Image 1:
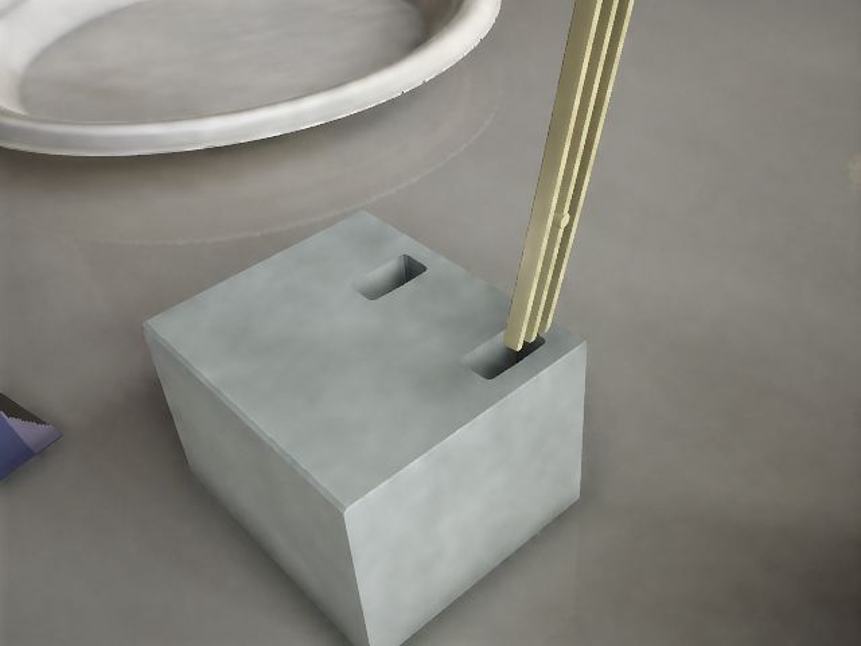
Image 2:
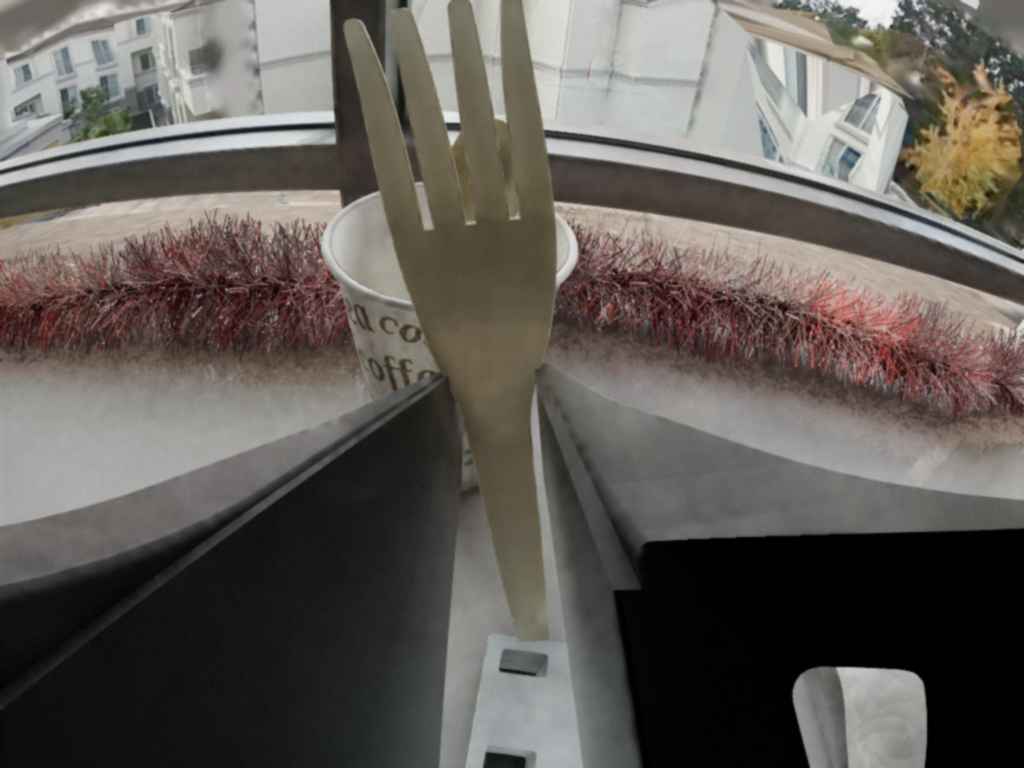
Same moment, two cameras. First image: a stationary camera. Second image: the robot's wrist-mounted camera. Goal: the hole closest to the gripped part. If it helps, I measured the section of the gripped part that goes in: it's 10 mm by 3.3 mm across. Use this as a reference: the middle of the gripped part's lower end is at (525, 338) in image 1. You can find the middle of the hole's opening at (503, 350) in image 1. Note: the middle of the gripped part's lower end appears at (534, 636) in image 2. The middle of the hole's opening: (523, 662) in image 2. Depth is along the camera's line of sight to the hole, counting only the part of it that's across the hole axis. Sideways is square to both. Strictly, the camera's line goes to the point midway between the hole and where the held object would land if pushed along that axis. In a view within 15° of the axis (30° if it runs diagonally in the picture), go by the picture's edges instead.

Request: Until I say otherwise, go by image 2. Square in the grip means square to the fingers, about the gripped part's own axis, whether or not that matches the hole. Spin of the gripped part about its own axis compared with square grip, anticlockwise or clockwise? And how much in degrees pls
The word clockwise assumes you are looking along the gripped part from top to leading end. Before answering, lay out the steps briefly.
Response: Across its leading end, its midline runs from (517, 637) to (550, 635)
Square in the fingers, that would run from (517, 637) to (550, 635)
So it's rolled about 0°
Answer: 0°

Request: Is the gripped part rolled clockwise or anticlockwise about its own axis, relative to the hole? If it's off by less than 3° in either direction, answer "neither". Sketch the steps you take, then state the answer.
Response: Across its leading end, its midline runs from (517, 637) to (550, 635)
Matched to the hole, that would run from (518, 635) to (550, 637)
So it's rolled about 8° anticlockwise
Answer: anticlockwise

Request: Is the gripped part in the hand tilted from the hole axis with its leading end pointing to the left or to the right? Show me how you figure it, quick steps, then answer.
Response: Leading end at (534, 636)
50 mm back along its center line: (518, 546)
If it were straight, that would be at (564, 568)
The difference has a component of 51.1 px to the left
At about 4.64 px/mm, that's 51.1 / 4.64 = 11.0 mm
Its top leans asin(11.0 / 50) = 13° that way, so its leading end points to the right
Answer: right

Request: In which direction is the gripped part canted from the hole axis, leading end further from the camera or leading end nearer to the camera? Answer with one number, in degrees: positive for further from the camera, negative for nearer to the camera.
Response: -1

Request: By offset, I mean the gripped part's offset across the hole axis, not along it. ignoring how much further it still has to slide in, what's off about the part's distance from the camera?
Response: it's too far

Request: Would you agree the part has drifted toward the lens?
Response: No
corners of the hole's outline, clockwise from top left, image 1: (457, 360), (517, 321), (549, 341), (489, 382)
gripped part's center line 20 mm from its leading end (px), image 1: (552, 230)
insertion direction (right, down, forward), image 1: [0.07, 0.77, 0.63]
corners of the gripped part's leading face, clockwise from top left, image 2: (517, 632), (550, 630), (550, 640), (518, 642)
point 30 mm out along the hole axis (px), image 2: (537, 634)
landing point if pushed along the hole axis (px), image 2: (531, 643)
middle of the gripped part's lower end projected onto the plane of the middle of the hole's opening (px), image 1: (526, 372)

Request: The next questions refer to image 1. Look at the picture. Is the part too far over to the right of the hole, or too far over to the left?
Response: right

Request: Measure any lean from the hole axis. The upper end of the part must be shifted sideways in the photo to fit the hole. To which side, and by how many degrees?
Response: Left, 12°

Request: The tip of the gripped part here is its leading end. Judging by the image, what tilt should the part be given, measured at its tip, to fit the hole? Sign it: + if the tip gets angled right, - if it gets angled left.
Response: 12°
